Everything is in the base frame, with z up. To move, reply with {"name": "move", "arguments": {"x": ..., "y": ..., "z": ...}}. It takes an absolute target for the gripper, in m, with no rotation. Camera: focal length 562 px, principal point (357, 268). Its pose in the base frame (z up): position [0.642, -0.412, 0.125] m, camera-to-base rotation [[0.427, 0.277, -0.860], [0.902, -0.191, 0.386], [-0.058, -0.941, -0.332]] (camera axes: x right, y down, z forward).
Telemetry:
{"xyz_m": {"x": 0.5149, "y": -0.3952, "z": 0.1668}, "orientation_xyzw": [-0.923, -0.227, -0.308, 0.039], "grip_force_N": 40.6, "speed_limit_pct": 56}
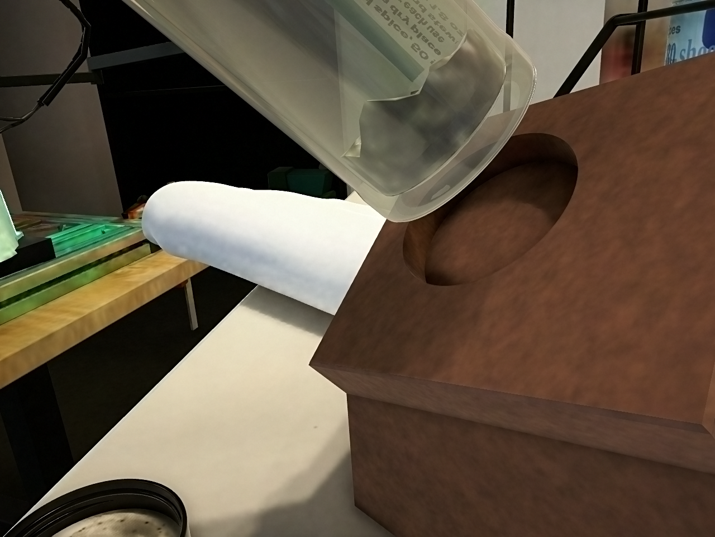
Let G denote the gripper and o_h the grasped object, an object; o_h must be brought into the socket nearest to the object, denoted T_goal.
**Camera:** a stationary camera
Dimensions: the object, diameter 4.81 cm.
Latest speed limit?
56%
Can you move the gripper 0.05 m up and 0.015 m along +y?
{"name": "move", "arguments": {"x": 0.5149, "y": -0.3802, "z": 0.2168}}
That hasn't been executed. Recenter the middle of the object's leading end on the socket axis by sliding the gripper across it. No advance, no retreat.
{"name": "move", "arguments": {"x": 0.5138, "y": -0.3983, "z": 0.1641}}
